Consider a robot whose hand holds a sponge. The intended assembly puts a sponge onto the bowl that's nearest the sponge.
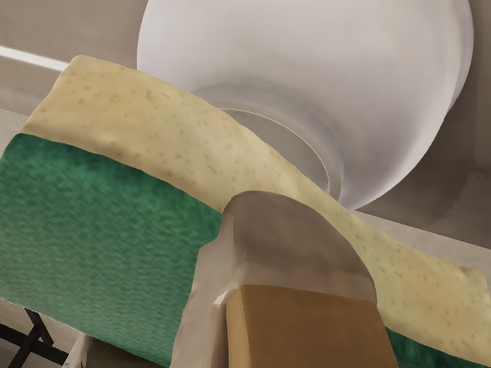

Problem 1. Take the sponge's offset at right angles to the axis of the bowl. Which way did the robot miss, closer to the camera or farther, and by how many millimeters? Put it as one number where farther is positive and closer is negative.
-4.1 mm
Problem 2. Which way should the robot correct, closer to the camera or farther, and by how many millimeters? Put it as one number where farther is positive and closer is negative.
+4.1 mm
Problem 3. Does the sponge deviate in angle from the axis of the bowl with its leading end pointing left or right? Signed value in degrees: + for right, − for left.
-8.7
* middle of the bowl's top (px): (243, 172)
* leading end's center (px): (218, 224)
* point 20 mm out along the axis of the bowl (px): (222, 224)
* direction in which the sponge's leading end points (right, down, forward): [0.22, -0.67, 0.71]
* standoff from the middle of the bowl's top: 23.1 mm
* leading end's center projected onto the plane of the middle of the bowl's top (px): (243, 163)
